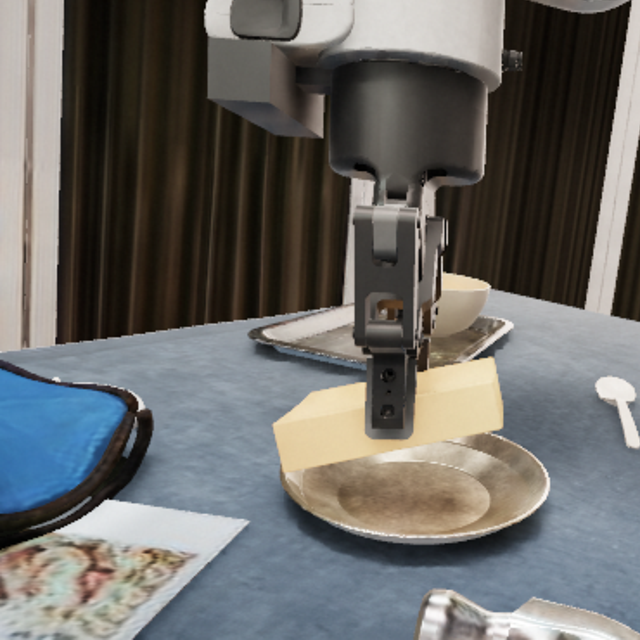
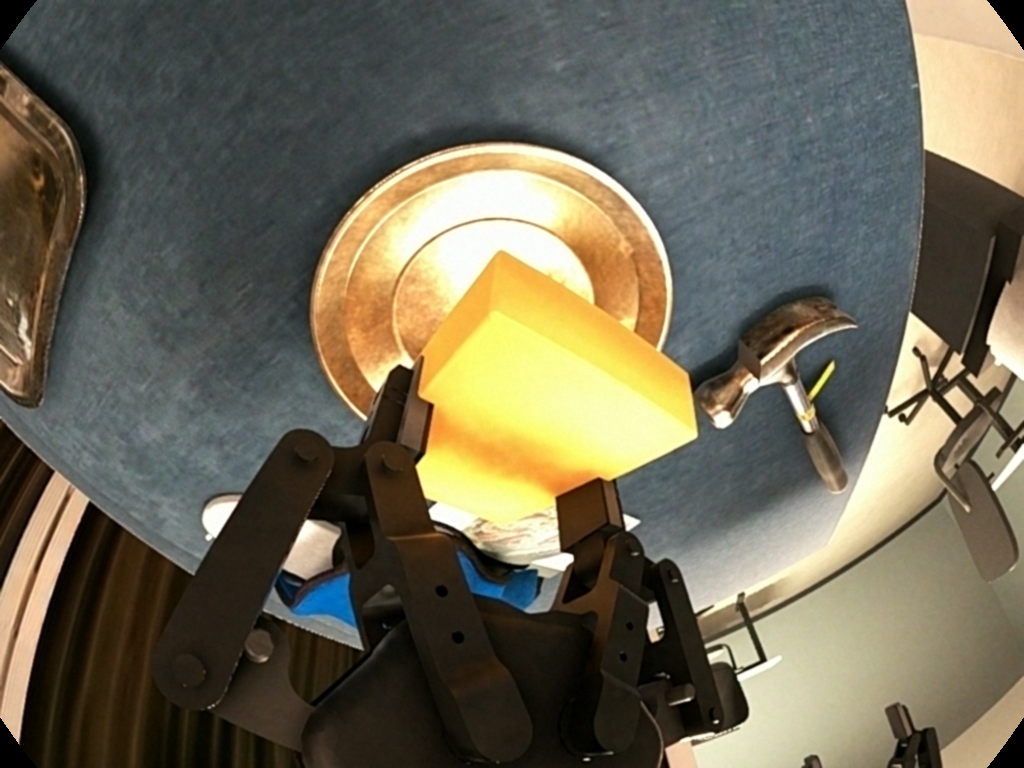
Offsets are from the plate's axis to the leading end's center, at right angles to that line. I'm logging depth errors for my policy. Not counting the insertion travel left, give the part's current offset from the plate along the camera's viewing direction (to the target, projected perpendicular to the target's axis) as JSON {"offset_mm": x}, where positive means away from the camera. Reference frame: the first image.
{"offset_mm": -6}

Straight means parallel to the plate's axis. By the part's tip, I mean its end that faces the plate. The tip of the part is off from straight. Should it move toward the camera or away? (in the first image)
away

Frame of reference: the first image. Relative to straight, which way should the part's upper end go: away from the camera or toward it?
Its upper end should go toward the camera.

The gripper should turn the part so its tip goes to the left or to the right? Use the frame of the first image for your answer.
So the tip goes to the left.

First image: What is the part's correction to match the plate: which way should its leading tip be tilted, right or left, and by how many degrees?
Left, 17 degrees

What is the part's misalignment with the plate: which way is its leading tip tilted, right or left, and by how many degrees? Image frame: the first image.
Right, 17 degrees

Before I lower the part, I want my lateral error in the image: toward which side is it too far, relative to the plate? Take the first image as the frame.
The left.

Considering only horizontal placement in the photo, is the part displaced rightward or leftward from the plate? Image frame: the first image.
It's displaced leftward.

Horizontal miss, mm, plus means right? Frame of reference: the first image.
-10 mm
